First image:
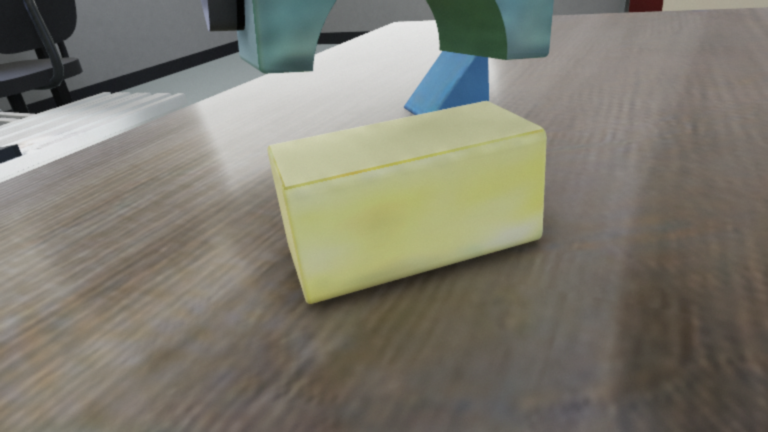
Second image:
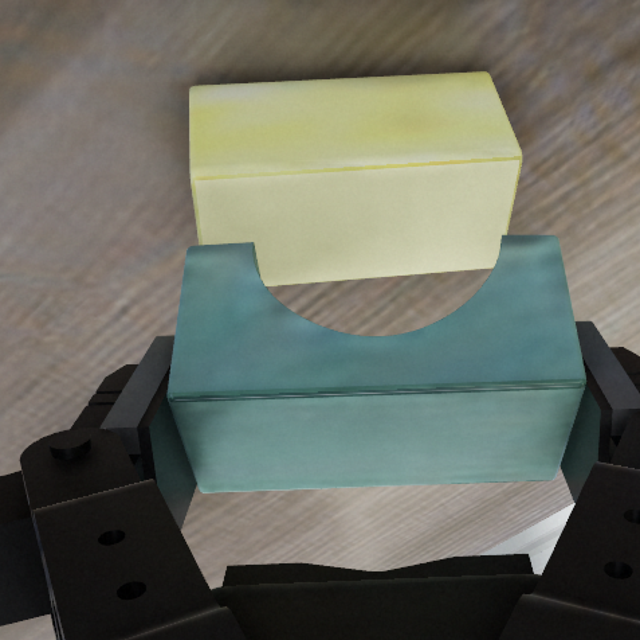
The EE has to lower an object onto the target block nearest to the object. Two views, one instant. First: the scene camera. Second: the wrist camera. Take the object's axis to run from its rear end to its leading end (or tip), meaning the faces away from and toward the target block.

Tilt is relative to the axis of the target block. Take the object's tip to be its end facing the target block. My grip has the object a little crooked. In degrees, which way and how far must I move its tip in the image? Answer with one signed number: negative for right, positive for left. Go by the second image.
7°

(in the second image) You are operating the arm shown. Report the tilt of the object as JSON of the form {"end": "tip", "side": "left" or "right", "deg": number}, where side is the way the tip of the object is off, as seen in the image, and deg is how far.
{"end": "tip", "side": "right", "deg": 7}

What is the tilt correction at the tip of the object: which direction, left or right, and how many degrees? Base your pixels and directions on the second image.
Left, 7°

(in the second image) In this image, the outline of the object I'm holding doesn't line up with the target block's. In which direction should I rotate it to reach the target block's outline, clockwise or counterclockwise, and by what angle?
Clockwise, 3°.

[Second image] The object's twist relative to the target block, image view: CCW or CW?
CCW

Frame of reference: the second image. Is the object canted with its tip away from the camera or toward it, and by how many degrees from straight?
Tip toward the camera, 3°

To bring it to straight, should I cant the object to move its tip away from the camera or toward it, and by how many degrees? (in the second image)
Tip away from the camera, 3°
